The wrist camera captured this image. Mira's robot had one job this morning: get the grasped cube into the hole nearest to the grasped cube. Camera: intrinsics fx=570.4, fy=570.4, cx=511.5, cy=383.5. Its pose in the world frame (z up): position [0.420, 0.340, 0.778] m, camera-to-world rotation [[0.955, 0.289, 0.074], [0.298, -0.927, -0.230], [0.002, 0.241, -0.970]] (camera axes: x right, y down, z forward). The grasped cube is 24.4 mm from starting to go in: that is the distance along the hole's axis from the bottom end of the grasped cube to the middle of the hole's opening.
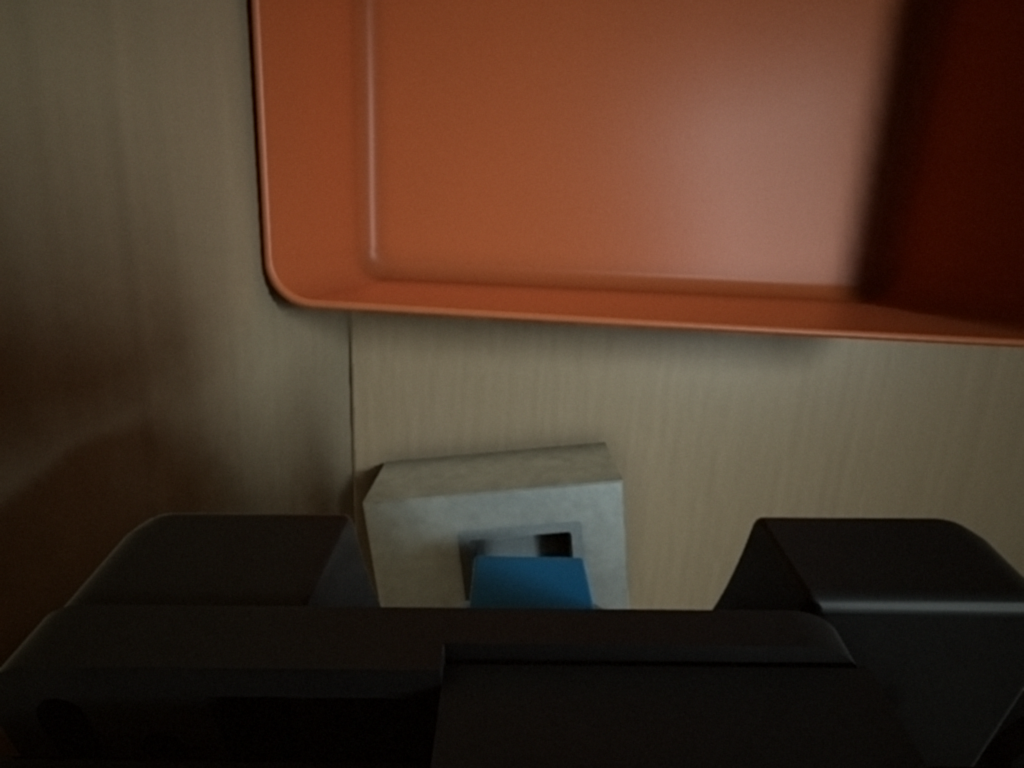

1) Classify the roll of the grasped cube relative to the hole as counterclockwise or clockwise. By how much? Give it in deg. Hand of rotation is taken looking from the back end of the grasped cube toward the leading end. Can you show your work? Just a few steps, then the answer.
Across its leading end, its midline runs from (474, 601) to (581, 603)
Matched to the hole, that would run from (474, 606) to (581, 597)
So it's rolled about 7° clockwise
=> 7° clockwise
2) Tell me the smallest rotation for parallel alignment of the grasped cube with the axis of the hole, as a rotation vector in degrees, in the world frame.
[-1, 0, 0]
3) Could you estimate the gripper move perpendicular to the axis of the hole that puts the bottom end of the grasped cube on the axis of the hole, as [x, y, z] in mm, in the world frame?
[2.4, -8.9, 0.0]
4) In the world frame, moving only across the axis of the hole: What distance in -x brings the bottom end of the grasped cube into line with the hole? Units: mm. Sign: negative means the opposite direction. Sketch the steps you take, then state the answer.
Move right ≈ -0.8 mm, along [0.94, 0.34, 0.00]
Move away from the camera ≈ 9.2 mm, along [0.34, -0.94, 0.00]
x: -0.8 × 0.94 + 9.2 × 0.34 = 2.4 mm
=> -2.4
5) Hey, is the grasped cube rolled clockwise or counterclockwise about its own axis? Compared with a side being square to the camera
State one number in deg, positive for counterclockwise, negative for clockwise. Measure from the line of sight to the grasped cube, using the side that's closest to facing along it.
-4
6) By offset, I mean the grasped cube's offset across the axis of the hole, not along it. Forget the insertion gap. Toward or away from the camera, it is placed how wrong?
Too much toward the camera
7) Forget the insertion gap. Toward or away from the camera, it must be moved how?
Away from the camera
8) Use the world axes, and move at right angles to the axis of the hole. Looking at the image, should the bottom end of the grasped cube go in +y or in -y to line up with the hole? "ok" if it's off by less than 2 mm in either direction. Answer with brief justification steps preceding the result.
Move right ≈ -0.8 mm, along [0.94, 0.34, 0.00]
Move away from the camera ≈ 9.2 mm, along [0.34, -0.94, 0.00]
y: -0.8 × 0.34 + 9.2 × -0.94 = -8.9 mm
=> -y
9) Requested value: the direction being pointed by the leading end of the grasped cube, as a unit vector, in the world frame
[0.00, 0.01, -1.00]
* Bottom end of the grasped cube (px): (527, 602)
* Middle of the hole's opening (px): (524, 580)
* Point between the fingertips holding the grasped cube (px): (524, 615)
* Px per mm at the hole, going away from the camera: 2.7
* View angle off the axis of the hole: 33°
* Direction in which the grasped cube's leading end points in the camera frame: [0.00, -0.25, 0.97]
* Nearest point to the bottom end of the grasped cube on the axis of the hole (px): (526, 630)
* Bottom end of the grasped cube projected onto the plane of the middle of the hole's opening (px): (525, 555)
